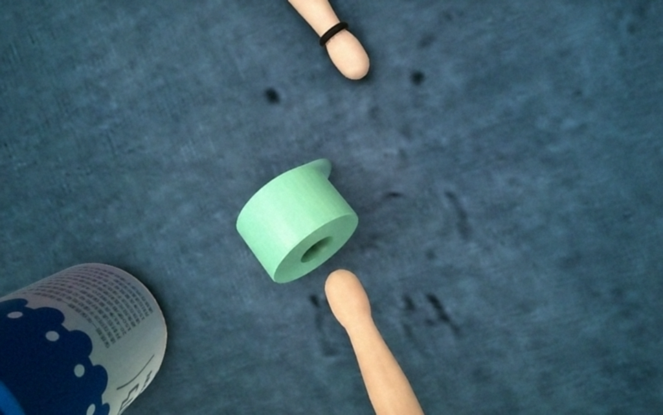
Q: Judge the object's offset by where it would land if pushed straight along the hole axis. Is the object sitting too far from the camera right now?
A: Yes
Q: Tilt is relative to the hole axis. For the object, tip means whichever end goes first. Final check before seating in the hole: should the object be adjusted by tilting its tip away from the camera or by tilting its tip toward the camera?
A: It should be adjusted by tilting its tip 9° away from the camera.
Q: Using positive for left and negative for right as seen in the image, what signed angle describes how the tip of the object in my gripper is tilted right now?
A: -13°
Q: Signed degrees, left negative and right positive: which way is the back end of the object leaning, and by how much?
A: -13°
